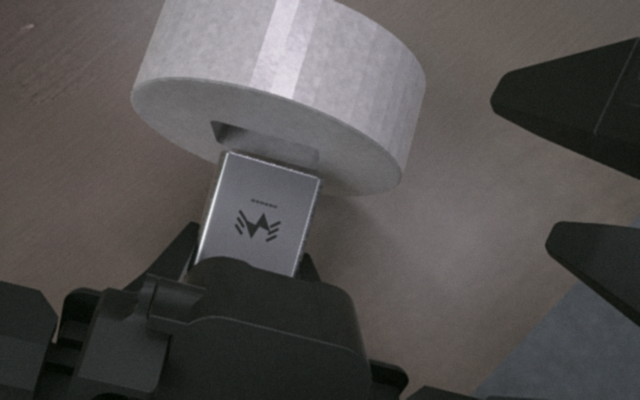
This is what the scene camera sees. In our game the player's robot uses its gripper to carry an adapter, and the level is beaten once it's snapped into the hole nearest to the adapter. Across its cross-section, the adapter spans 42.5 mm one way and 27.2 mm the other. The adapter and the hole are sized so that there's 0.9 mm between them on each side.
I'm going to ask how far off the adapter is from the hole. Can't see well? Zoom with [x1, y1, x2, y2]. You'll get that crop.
[150, 50, 370, 270]
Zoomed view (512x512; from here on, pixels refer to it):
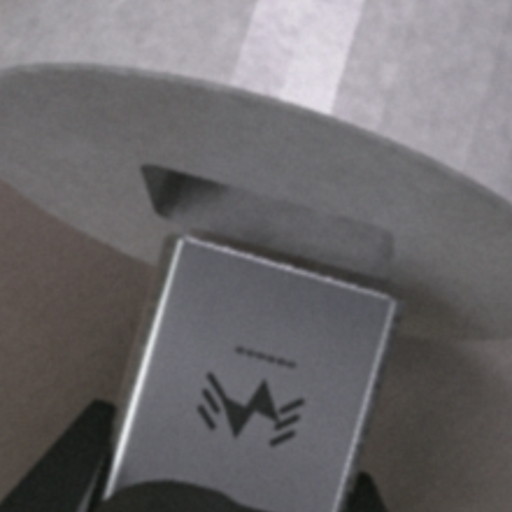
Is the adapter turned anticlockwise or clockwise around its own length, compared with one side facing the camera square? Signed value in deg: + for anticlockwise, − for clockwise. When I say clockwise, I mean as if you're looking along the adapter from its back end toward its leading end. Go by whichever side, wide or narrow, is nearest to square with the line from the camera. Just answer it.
-5
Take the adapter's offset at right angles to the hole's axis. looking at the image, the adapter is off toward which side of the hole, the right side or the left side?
the right side
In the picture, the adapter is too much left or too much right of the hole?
Too much right
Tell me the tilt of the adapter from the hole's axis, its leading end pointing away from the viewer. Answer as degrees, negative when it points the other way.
-14
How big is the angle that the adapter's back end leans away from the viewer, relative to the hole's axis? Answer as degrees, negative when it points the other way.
14
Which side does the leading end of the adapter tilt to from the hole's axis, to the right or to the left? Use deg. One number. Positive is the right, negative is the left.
-1
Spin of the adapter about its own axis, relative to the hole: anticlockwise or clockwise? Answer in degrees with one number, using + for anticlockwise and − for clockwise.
-12
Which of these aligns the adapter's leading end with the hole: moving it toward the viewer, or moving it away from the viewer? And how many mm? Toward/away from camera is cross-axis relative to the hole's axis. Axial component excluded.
6 mm toward
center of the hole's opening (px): (269, 223)
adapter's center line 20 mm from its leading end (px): (252, 375)
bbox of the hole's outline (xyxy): [137, 160, 395, 281]
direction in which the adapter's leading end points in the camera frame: [0.28, -0.96, 0.01]
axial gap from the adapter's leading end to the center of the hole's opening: 5 mm
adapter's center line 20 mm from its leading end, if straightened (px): (250, 372)
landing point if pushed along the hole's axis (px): (291, 241)
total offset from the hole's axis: 8 mm
